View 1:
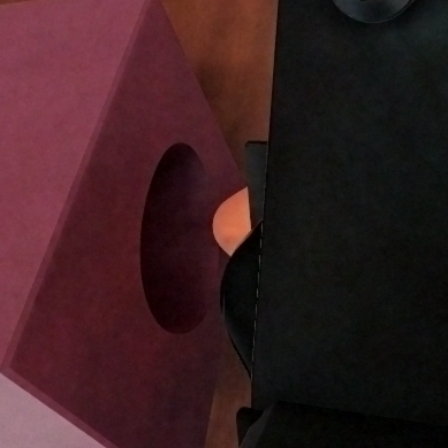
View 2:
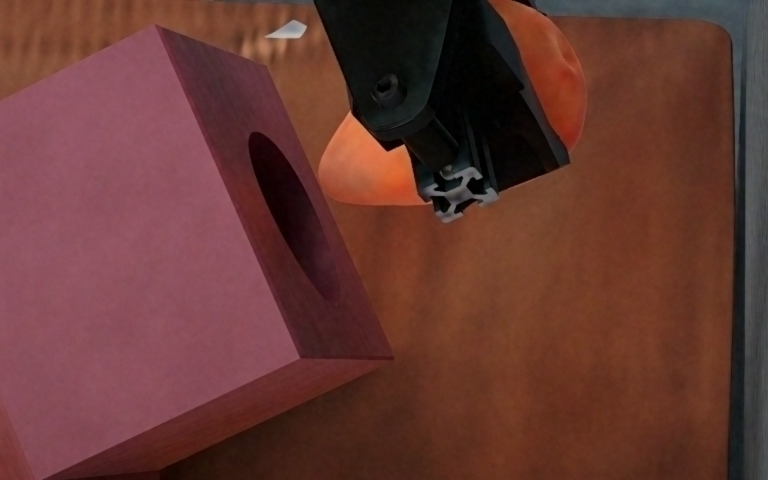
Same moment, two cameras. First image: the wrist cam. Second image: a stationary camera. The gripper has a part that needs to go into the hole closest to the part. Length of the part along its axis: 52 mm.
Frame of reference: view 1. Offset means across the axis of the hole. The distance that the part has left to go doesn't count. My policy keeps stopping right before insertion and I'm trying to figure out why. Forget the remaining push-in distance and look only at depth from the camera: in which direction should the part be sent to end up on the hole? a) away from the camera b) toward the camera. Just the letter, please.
a

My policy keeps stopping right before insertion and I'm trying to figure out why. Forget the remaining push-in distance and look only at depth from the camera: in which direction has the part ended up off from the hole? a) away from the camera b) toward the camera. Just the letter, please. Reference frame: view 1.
b
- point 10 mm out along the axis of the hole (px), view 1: (236, 239)
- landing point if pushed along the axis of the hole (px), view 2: (291, 201)
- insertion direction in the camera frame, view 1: [-0.96, 0.06, 0.28]
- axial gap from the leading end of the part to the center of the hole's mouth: 6.8 mm
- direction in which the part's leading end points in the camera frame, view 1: [-0.93, -0.03, 0.38]
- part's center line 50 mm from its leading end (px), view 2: (555, 60)
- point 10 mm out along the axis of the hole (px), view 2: (343, 192)
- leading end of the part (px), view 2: (323, 185)
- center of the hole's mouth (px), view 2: (295, 215)

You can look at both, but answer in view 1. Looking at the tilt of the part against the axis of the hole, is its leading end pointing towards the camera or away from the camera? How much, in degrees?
away, 5 degrees

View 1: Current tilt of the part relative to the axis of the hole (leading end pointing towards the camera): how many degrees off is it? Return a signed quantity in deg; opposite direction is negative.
-5
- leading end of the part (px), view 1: (215, 223)

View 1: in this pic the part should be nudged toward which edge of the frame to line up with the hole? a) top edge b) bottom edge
b

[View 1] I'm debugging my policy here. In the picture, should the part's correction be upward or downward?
Downward
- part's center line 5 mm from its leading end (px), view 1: (241, 225)
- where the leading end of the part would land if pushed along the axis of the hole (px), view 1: (181, 224)

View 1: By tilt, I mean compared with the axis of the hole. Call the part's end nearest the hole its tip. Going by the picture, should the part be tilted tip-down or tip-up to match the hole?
tip-down

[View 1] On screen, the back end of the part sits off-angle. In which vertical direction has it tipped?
Down
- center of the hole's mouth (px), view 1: (185, 240)

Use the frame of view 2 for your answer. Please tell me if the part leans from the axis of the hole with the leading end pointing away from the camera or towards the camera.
away
